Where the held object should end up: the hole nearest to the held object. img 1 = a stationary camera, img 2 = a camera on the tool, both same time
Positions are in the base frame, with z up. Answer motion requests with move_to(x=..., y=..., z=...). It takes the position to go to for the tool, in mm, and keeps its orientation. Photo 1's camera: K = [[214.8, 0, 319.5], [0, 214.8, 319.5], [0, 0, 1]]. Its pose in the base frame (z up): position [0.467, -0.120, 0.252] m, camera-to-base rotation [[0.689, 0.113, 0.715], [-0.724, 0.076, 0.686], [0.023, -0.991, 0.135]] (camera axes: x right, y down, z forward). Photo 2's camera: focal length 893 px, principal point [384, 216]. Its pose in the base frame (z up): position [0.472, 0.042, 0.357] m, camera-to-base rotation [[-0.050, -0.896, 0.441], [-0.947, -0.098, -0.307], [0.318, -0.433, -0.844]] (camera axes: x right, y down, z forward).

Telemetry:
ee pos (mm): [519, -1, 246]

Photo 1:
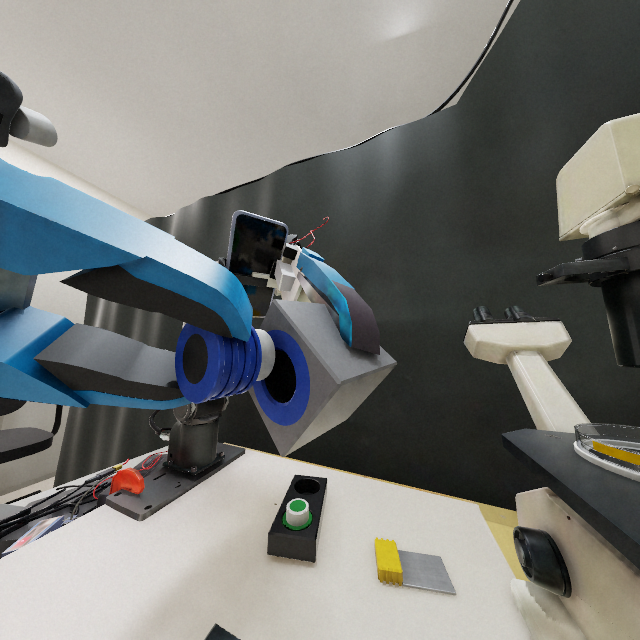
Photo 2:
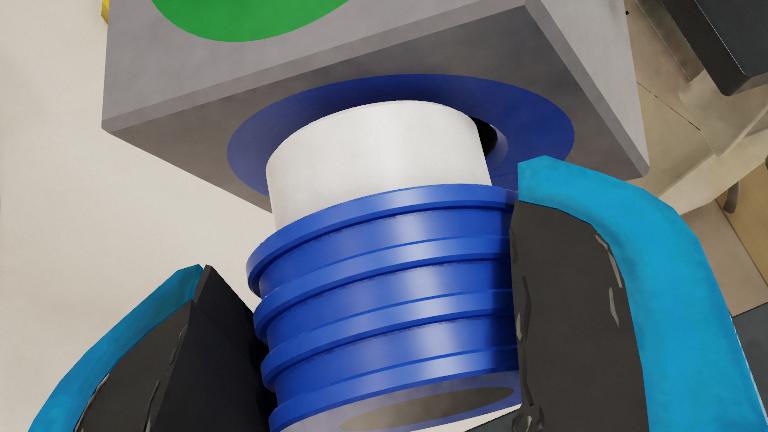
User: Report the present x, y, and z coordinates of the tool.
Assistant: [519, -1, 246]
